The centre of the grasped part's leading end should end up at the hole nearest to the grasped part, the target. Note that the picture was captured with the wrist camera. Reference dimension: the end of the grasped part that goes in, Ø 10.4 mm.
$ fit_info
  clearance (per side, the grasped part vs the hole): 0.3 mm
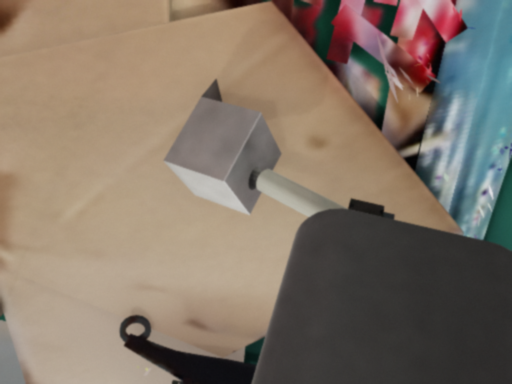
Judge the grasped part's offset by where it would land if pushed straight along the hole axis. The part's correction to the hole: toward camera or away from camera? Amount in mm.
Away from camera, 4.8 mm.
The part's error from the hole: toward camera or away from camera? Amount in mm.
Toward camera, 4.8 mm.
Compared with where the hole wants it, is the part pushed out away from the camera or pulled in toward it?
Pulled in
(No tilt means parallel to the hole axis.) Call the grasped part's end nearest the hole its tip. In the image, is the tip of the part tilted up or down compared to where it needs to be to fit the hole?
up
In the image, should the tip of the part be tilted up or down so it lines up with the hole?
down
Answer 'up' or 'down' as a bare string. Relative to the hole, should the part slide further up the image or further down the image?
down
